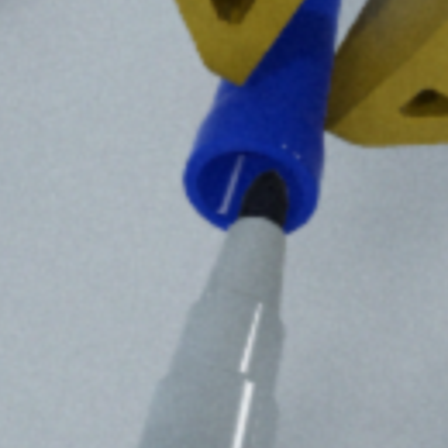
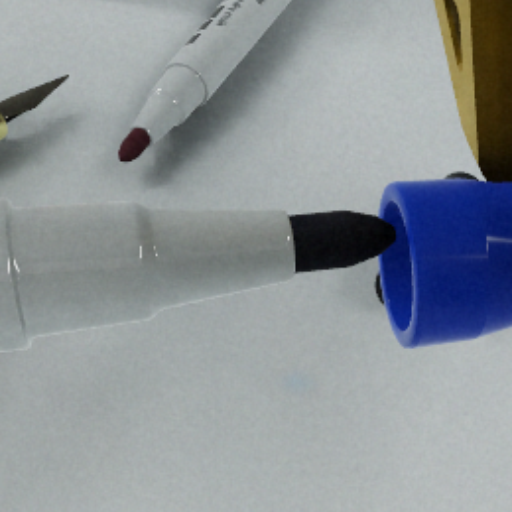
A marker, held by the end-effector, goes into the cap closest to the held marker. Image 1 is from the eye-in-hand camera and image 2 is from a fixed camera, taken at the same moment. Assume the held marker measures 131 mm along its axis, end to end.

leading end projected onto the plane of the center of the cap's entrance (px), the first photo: x=273, y=170
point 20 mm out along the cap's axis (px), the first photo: x=213, y=341
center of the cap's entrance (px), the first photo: x=250, y=191
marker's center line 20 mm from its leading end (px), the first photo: x=235, y=326
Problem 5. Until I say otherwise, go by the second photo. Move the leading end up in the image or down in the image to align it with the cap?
down
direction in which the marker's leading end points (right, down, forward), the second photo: [0.97, -0.13, 0.20]
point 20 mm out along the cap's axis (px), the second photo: x=151, y=290
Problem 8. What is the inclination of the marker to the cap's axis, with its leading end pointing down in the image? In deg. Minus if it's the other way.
-1
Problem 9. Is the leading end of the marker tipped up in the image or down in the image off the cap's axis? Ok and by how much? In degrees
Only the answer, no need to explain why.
1 degree up
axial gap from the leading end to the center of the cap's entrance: 0.5 mm
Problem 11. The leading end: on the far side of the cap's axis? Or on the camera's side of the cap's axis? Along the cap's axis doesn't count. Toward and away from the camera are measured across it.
camera's side
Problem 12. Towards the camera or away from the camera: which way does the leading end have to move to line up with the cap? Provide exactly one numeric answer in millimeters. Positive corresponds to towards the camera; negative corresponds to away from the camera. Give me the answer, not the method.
-3.2
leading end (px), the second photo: x=395, y=233
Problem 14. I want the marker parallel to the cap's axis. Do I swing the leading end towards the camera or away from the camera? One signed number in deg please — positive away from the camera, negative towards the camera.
1
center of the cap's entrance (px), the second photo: x=395, y=266
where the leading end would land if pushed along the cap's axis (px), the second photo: x=401, y=232
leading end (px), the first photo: x=272, y=173
